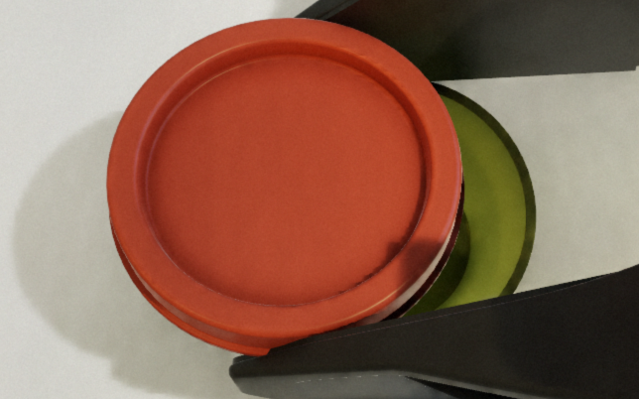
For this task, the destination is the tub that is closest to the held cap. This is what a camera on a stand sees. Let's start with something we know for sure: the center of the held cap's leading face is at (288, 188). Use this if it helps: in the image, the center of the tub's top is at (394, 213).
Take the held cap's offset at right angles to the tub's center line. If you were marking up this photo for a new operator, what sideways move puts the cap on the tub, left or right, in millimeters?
Right, 18.2 mm
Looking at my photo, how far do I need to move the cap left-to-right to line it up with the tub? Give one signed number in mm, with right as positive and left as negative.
+18.2 mm
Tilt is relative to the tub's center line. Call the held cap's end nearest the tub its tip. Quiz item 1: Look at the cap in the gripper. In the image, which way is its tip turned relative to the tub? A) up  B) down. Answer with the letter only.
B
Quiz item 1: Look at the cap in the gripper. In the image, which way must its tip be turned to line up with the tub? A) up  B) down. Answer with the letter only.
A
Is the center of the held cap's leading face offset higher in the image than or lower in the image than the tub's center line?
Higher
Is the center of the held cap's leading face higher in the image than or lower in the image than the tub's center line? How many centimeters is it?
0.07 cm higher
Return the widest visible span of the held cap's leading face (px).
354
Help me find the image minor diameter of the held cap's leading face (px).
318
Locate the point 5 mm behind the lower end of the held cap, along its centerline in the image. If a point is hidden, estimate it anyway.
(286, 175)
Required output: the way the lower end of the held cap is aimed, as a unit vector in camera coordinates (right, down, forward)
[-0.03, 0.43, 0.90]
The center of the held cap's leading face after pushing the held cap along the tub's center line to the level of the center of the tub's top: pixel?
(296, 209)
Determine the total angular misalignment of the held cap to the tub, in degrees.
15
